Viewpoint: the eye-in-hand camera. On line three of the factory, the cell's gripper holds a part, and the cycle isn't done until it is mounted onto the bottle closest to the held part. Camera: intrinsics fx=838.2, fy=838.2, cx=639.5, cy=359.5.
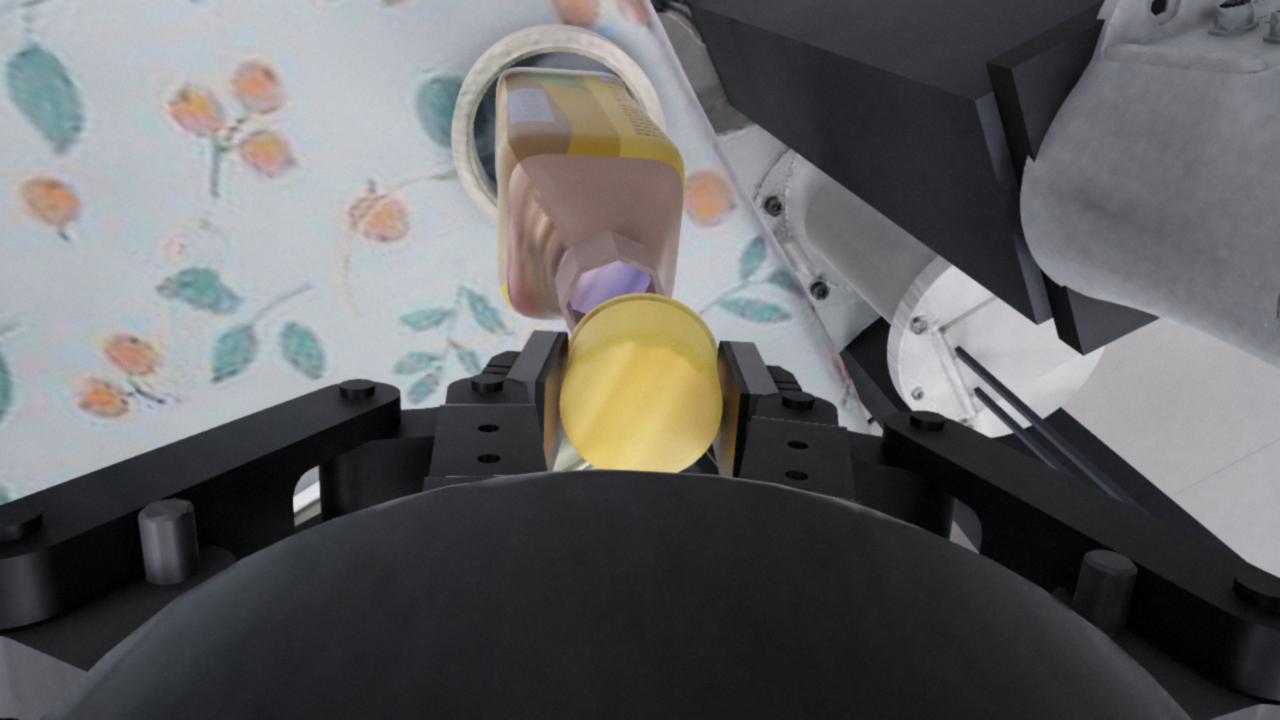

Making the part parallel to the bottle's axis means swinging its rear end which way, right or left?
right

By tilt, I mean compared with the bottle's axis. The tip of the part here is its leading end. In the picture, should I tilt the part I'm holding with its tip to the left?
Yes

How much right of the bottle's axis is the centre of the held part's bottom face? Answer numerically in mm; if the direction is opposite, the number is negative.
1.7

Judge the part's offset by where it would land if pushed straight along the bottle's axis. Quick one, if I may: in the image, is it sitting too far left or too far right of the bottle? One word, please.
right

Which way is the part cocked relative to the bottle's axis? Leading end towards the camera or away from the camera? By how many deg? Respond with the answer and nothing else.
away, 7.0 degrees
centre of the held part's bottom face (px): (642, 366)
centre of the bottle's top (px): (615, 307)
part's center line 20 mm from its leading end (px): (640, 407)
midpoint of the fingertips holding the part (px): (640, 392)
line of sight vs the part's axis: 22.6 degrees
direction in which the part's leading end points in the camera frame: [0.02, -0.38, 0.93]
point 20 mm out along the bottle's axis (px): (626, 342)
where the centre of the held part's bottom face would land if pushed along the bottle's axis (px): (622, 306)
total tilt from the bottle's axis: 10.6 degrees
